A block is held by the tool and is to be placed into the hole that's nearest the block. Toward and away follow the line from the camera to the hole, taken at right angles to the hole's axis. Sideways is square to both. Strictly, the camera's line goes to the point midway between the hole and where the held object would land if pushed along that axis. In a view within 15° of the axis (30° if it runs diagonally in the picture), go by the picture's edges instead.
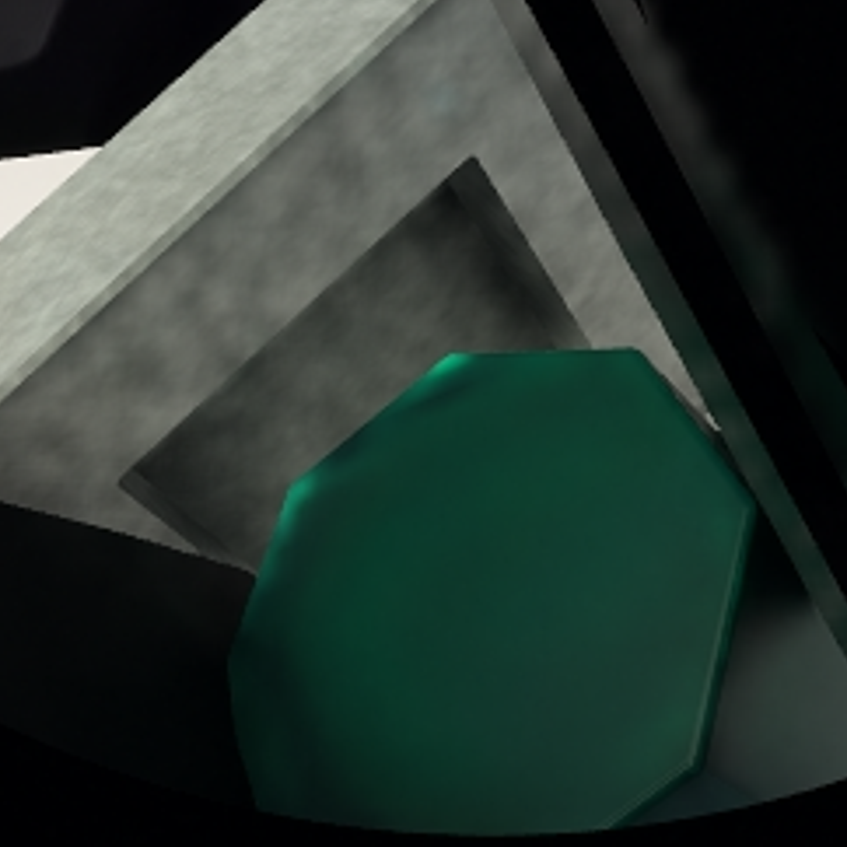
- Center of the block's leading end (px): (509, 522)
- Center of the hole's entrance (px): (411, 443)
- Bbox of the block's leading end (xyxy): [273, 335, 700, 663]
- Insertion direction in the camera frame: [-0.57, -0.48, 0.66]
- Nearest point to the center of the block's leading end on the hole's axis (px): (504, 532)
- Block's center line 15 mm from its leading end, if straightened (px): (626, 631)
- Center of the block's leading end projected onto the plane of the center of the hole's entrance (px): (416, 434)

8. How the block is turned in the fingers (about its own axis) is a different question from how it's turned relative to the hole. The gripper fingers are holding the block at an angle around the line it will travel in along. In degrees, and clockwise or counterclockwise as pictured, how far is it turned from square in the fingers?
8 degrees, counterclockwise

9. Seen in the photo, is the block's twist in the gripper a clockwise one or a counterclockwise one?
It's a counterclockwise twist.

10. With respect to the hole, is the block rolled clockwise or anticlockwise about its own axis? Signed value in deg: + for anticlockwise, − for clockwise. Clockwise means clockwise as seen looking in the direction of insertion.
9

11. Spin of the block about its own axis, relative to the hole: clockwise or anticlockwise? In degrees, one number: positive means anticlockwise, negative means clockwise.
9

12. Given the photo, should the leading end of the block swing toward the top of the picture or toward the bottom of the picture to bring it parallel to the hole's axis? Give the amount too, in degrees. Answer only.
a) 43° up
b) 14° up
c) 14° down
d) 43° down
c

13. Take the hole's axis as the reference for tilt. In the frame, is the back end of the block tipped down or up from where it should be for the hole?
down

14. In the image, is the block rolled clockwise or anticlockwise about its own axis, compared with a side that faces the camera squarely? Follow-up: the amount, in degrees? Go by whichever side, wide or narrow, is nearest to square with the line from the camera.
16° anticlockwise

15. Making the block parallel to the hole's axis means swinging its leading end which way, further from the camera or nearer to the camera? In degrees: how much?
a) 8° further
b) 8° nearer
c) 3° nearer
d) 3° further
c
